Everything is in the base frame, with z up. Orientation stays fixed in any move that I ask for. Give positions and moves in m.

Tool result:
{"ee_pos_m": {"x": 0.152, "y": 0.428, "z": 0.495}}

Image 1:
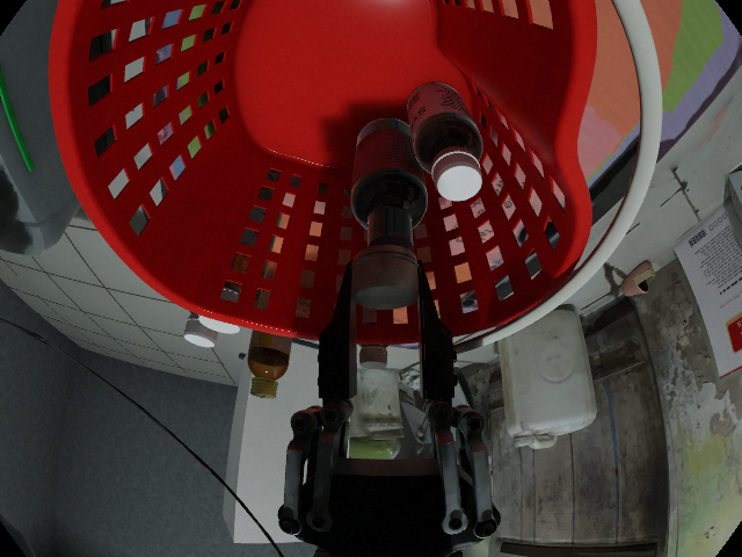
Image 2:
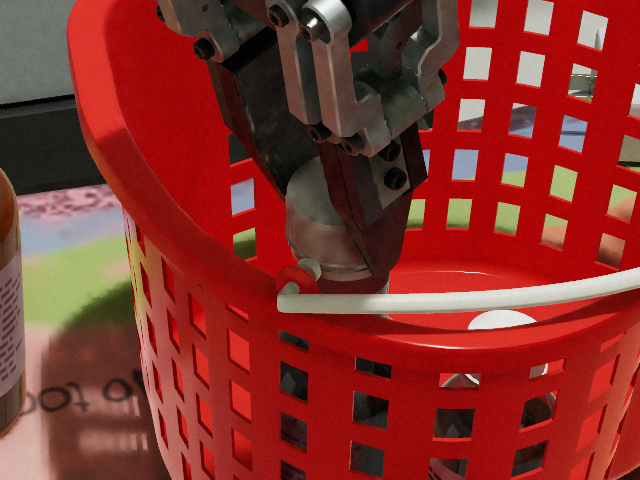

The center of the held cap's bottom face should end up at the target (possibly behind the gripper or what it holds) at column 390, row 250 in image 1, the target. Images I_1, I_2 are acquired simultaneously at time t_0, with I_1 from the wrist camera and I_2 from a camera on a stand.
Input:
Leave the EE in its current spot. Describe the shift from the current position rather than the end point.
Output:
{"x": 0.000, "y": 0.000, "z": 0.000}
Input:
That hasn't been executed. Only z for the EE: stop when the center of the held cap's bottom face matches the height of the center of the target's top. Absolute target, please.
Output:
{"x": 0.152, "y": 0.428, "z": 0.488}
